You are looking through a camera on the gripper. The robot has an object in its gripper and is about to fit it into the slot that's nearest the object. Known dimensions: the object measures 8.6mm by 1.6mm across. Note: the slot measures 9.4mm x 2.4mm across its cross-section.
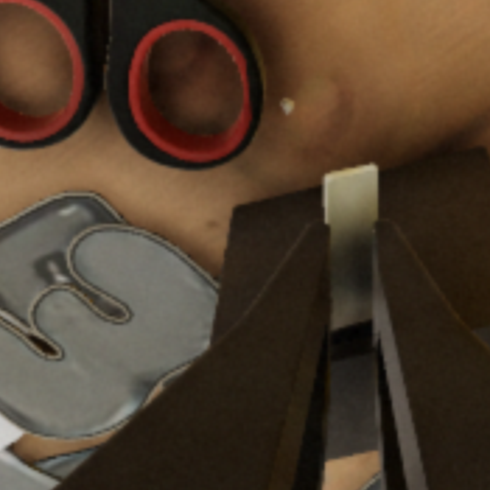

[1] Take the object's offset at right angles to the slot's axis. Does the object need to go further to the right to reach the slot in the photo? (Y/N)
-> N
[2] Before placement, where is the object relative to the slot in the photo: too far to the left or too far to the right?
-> It's too far to the right.
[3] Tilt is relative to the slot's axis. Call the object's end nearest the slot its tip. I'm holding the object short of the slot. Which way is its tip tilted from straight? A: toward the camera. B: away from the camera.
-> B
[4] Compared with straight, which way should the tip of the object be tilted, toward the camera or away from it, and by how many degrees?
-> Toward the camera, 4°
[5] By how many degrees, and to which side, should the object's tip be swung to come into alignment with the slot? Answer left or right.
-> 13 degrees, right
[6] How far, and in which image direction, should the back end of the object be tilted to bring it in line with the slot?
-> 13° to the left
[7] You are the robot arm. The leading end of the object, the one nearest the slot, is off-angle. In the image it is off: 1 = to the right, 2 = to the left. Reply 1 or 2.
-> 2
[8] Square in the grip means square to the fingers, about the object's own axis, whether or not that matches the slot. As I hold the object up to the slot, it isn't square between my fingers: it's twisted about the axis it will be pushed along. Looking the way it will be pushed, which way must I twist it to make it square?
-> Clockwise
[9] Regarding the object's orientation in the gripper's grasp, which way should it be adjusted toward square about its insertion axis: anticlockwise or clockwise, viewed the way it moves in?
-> Clockwise
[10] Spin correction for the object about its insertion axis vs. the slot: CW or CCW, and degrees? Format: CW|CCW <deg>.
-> CW 13
